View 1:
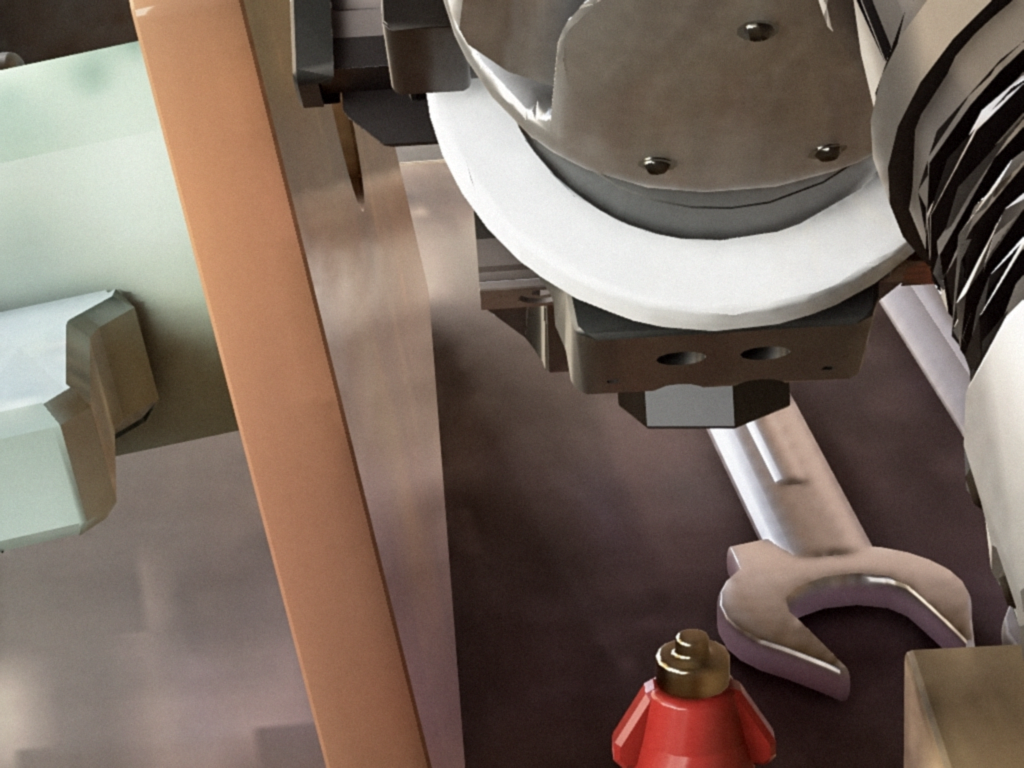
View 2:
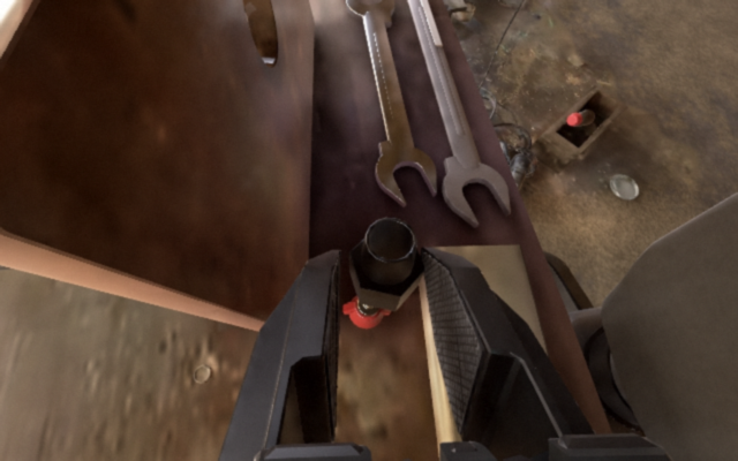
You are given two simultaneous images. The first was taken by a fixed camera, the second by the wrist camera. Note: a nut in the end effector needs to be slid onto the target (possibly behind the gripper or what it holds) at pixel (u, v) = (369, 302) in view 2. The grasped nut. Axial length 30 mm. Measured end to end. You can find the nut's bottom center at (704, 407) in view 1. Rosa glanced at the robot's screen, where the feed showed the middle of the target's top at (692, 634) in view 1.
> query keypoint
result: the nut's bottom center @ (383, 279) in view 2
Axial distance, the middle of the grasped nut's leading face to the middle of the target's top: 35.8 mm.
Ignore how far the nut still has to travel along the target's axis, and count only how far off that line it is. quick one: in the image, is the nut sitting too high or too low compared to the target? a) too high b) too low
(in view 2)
a
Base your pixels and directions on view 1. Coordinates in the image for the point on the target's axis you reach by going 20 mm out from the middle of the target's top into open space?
(690, 511)
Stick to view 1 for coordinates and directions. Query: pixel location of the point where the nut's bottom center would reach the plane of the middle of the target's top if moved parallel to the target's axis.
(707, 630)
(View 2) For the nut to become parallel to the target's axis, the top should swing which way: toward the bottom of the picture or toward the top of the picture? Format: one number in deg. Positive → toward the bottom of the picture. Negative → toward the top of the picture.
7
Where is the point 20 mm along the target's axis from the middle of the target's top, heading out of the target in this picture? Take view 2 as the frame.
(373, 292)
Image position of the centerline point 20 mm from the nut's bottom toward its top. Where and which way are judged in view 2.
(388, 254)
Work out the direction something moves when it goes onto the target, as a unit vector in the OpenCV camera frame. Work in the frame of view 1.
[0.03, 0.92, 0.40]
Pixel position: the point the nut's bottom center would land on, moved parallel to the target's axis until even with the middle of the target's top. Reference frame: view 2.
(374, 299)
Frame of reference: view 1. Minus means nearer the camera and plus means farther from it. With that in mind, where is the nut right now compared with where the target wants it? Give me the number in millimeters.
+1.5 mm
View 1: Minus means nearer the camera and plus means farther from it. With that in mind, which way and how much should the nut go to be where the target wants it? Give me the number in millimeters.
-1.5 mm
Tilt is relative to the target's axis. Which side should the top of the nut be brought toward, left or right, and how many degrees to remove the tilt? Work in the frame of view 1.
Right, 2°
